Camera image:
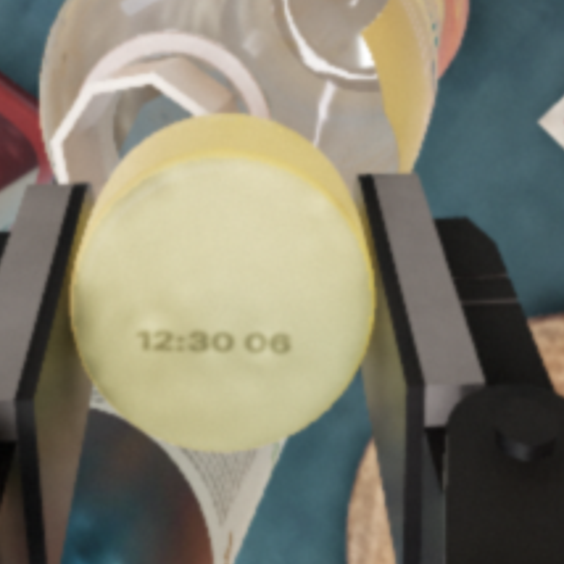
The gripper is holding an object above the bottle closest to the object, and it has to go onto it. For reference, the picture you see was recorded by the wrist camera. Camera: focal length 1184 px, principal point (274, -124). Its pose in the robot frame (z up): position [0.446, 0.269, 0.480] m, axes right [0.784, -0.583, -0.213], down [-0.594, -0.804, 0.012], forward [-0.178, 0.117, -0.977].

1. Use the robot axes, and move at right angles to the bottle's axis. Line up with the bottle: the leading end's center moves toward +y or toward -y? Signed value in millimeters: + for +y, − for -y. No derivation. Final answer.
12.9
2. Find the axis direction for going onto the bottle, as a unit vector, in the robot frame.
[0.00, 0.00, -1.00]
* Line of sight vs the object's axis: 19°
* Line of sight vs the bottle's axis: 24°
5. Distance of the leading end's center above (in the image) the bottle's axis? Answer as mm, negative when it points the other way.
-2.1
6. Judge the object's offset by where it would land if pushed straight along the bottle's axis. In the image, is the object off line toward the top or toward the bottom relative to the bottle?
Toward the bottom
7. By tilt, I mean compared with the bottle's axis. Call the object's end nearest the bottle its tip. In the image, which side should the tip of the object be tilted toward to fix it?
Right
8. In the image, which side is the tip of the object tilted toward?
Left
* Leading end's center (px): (225, 246)
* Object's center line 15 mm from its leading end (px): (223, 298)
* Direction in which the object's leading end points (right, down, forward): [-0.03, -0.03, 1.00]
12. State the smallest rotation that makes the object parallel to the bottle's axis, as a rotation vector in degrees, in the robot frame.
[-9, -11, 0]
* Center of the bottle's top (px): (136, 164)
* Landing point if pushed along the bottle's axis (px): (271, 187)
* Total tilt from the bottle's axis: 14°
